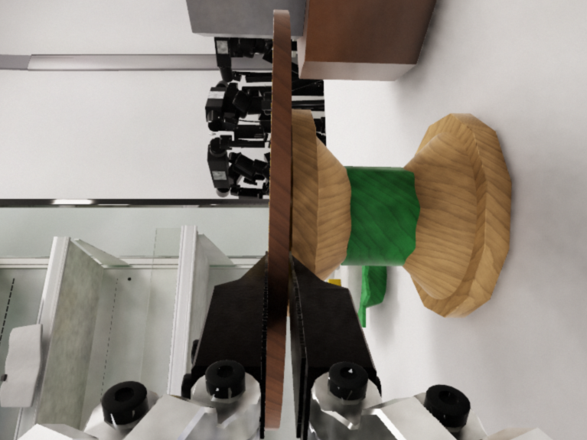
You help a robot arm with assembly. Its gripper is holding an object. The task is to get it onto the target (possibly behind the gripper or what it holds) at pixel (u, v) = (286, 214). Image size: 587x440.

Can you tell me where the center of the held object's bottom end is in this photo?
(280, 223)

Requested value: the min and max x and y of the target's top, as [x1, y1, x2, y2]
[282, 110, 292, 313]

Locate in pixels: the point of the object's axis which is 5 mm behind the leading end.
(268, 223)

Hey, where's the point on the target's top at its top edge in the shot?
(287, 113)

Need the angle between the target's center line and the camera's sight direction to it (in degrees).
87 degrees

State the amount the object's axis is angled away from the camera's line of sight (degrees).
88 degrees

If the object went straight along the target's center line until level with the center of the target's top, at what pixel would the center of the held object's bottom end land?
(288, 223)

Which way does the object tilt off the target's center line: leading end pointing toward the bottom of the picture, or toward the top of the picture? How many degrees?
Down, 1 degree

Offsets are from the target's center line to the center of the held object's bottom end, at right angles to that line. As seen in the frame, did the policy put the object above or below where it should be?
Below

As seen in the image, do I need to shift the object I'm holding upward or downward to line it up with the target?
upward
